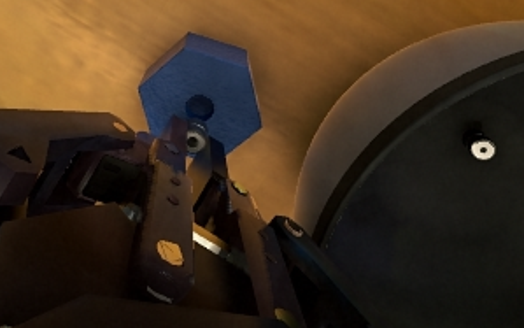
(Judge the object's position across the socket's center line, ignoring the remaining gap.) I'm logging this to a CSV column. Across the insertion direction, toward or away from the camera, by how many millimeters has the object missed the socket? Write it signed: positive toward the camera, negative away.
-3
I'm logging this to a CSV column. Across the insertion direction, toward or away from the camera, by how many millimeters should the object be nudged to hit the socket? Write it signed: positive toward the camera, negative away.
3
